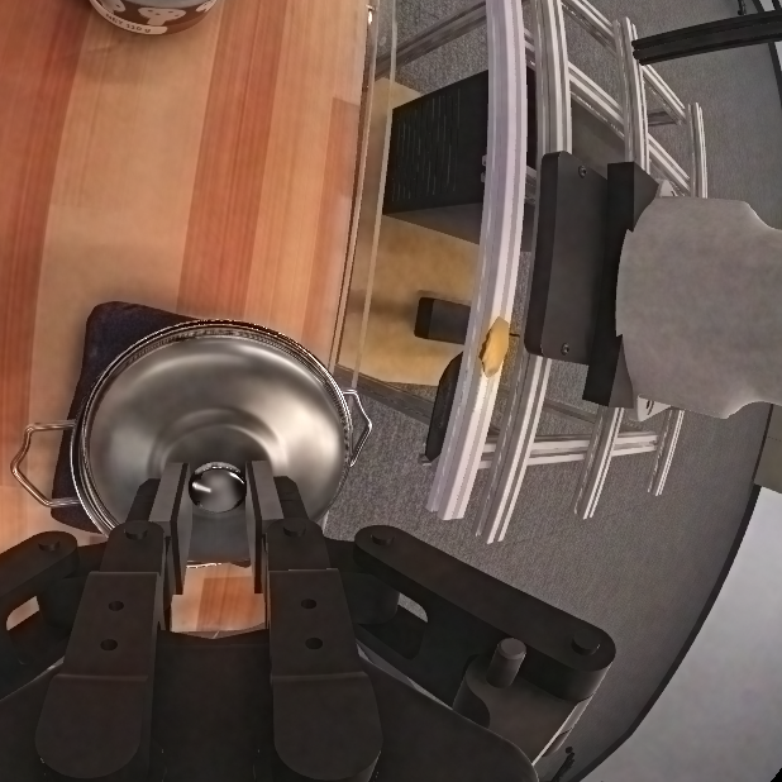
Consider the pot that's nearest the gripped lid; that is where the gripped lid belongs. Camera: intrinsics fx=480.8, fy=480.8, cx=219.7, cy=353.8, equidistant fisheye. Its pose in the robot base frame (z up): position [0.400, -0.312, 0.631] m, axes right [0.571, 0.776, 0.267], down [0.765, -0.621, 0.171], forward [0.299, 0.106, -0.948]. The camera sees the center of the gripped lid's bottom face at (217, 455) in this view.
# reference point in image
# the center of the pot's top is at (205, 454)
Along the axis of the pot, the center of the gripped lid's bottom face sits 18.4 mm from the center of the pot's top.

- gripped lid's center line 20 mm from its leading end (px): (217, 486)
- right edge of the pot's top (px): (321, 441)
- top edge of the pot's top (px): (204, 324)
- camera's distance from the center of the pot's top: 17.8 cm
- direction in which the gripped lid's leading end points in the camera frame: [-0.01, -0.26, 0.96]
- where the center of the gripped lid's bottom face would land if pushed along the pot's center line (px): (204, 436)
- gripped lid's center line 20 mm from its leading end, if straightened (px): (235, 480)

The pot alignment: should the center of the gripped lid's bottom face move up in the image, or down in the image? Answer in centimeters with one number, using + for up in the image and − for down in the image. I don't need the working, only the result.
-0.71

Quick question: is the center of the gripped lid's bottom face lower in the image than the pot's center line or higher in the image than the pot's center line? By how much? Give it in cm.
higher, 0.71 cm

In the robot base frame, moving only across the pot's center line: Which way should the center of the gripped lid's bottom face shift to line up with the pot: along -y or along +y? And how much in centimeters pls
-y, 0.39 cm

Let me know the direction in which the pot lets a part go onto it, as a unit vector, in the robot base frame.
[0.00, 0.00, -1.00]

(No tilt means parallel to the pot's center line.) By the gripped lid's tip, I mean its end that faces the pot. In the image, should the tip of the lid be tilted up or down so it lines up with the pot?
down

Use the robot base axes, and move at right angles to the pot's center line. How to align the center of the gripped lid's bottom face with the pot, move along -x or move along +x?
+x

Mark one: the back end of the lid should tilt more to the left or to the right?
right

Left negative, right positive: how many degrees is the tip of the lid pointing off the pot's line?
15°

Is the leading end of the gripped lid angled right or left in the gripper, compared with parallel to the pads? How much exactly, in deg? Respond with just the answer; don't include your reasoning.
0°
